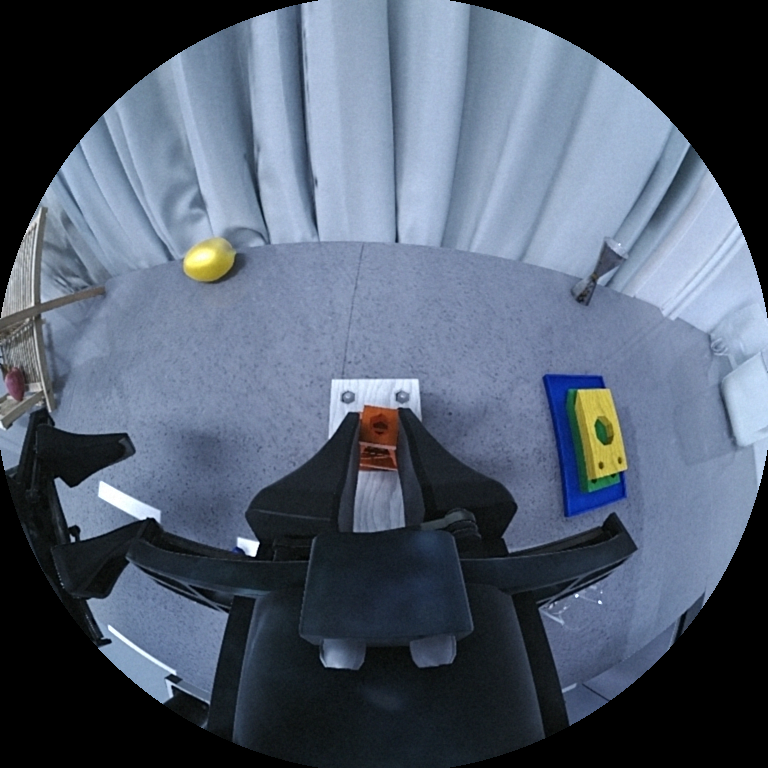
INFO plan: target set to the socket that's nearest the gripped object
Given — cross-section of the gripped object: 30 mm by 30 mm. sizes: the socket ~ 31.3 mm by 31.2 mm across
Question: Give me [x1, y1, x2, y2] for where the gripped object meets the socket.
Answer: [330, 390, 440, 500]
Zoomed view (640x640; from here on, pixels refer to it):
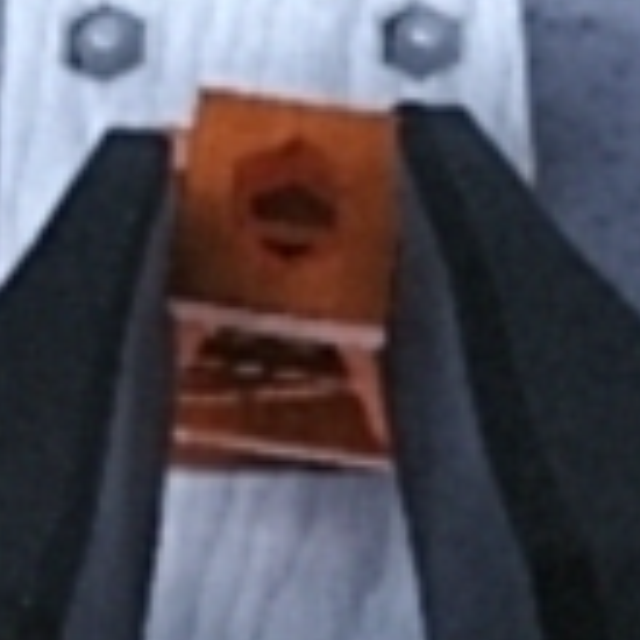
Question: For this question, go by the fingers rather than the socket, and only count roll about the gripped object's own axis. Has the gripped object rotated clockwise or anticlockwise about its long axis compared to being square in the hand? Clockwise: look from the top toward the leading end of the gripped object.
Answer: Clockwise
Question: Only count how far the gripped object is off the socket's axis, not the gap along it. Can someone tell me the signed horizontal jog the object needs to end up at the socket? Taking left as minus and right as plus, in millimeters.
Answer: -2 mm
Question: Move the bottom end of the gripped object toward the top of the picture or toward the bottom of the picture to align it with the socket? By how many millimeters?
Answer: 0 mm
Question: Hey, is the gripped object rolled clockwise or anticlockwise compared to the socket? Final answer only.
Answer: Clockwise
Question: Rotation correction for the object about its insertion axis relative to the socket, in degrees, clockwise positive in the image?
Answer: -9
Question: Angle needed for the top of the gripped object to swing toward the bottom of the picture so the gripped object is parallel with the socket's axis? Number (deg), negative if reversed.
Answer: -1
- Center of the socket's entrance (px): [265, 312]
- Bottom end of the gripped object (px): [285, 306]
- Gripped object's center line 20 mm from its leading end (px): [288, 264]
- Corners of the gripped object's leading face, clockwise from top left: [163, 144], [450, 185], [414, 473], [113, 428]
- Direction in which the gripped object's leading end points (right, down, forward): [-0.03, 0.40, 0.92]
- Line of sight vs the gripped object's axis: 11°
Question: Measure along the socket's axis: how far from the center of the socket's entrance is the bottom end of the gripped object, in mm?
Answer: Hard to tell when looking along the axis: probably 0 to 13 mm. A side view would settle it.
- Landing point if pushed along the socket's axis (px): [285, 308]
